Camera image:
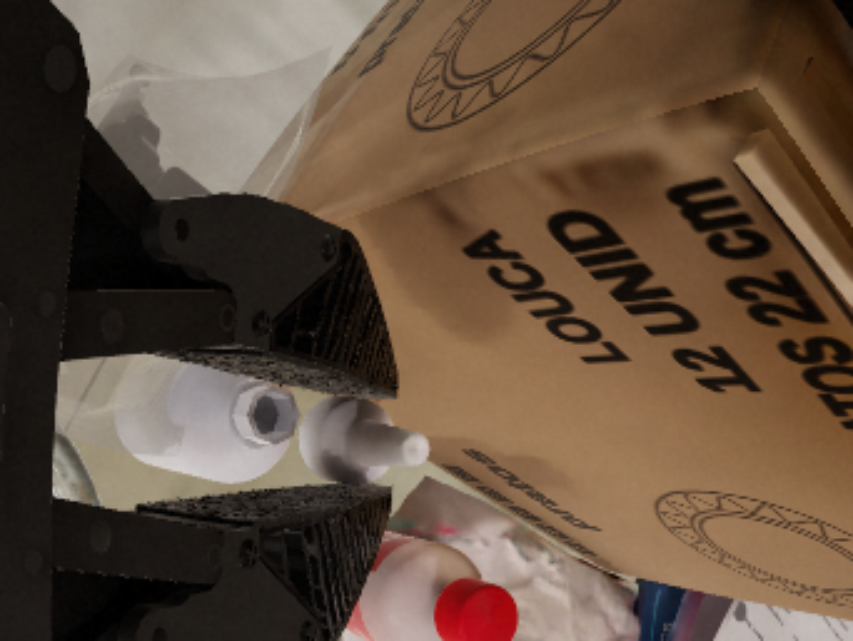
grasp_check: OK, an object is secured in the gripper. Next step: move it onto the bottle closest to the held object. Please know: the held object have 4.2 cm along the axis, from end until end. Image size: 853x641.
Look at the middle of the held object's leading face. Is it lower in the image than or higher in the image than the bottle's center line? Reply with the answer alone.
Lower
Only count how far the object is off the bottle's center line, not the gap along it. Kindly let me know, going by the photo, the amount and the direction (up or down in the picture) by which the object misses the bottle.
Down, 5.1 mm
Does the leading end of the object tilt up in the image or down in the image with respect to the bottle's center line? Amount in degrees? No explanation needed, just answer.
Up, 1 degree
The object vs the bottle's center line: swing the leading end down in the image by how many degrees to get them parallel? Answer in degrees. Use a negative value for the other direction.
1
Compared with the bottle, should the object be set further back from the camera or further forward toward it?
Further forward
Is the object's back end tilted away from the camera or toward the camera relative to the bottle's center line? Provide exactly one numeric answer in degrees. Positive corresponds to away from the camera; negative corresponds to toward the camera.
-4
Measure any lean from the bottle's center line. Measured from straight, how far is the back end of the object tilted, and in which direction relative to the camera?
4°, toward the camera
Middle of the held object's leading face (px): (336, 439)
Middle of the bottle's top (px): (274, 415)
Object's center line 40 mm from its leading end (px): (412, 448)
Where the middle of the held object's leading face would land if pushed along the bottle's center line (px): (293, 436)
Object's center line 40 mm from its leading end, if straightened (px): (426, 444)
